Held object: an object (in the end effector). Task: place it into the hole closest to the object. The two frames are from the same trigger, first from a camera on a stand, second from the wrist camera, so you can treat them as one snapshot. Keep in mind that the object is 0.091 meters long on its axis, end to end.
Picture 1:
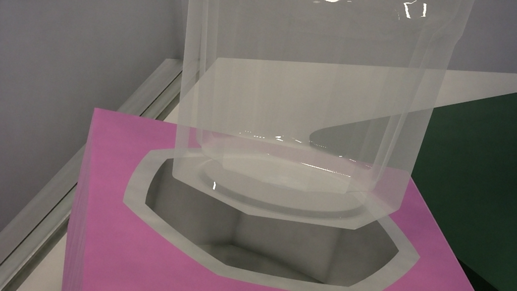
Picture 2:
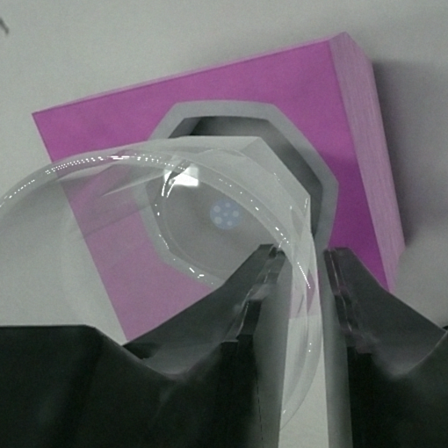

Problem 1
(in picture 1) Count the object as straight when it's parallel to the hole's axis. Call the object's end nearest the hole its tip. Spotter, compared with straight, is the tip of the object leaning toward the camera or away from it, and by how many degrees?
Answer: Toward the camera, 7.3°
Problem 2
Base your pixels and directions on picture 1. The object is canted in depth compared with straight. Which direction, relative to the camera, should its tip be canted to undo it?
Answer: Away from the camera
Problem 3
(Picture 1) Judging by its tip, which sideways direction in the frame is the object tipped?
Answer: Right
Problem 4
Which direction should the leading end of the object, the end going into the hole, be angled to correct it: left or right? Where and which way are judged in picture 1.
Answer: left
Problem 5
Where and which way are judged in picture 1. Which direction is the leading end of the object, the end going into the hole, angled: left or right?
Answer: right
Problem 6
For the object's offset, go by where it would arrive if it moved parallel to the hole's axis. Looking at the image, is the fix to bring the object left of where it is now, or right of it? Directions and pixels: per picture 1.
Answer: The fix is to bring it left.
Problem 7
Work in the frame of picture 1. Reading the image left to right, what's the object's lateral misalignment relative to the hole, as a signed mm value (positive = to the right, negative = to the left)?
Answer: +0.9 mm
